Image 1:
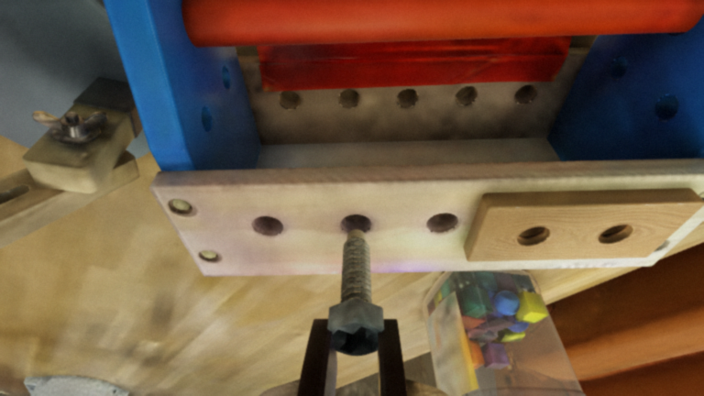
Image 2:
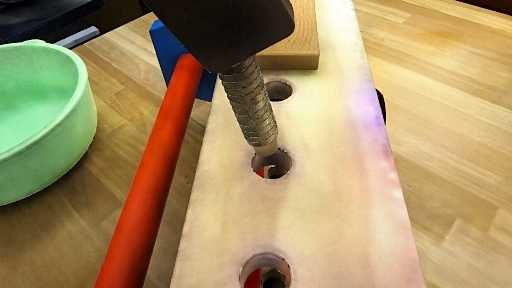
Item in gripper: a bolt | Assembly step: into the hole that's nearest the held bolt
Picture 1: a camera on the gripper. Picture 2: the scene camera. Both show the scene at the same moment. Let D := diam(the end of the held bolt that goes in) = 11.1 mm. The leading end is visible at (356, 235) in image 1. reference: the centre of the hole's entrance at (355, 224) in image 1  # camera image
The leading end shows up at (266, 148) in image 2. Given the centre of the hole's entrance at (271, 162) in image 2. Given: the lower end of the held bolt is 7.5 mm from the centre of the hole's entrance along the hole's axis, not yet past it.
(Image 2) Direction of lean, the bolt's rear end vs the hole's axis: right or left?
Left
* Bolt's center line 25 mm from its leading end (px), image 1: (356, 279)
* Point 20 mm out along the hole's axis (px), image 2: (270, 122)
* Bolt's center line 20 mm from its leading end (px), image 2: (251, 106)
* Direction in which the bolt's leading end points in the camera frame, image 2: [0.25, 0.64, 0.73]
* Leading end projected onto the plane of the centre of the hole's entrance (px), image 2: (267, 161)
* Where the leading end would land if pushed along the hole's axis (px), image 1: (356, 222)
